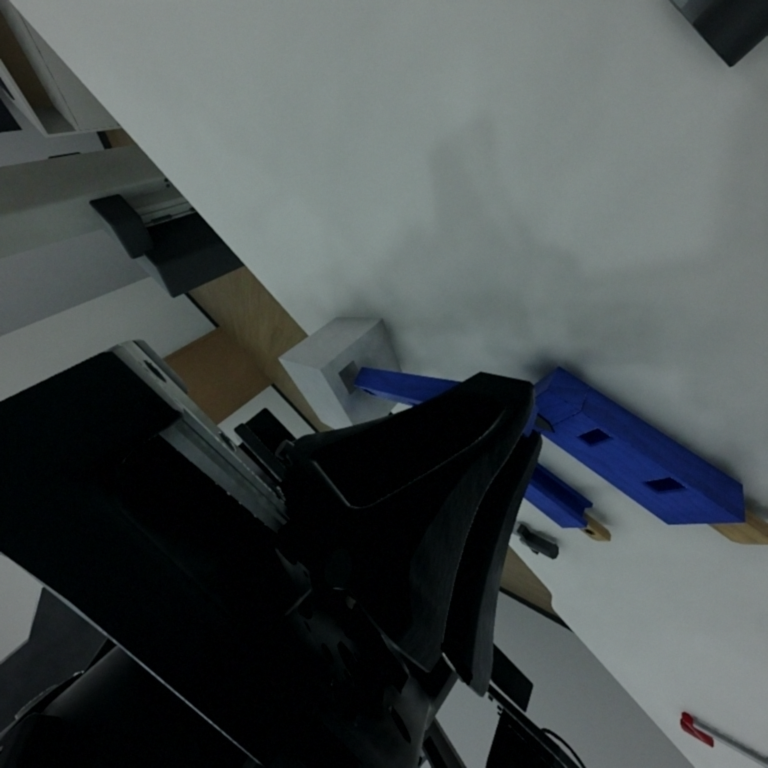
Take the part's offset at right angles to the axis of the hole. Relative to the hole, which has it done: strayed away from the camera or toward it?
away
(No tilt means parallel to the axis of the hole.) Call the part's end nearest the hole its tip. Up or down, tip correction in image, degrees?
Up 2°
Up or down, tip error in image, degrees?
Down 2°
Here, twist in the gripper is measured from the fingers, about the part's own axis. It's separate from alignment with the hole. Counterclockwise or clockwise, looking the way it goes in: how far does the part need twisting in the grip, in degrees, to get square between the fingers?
clockwise, 27 degrees
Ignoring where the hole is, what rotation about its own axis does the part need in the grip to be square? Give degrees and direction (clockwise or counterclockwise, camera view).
27° clockwise
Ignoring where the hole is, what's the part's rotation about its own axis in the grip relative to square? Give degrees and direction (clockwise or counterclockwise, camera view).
27° counterclockwise
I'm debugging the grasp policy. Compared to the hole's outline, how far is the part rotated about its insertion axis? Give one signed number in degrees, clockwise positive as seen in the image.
-26°
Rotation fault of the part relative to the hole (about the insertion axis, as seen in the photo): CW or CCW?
CCW
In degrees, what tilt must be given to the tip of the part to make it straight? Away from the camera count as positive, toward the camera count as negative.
-6°
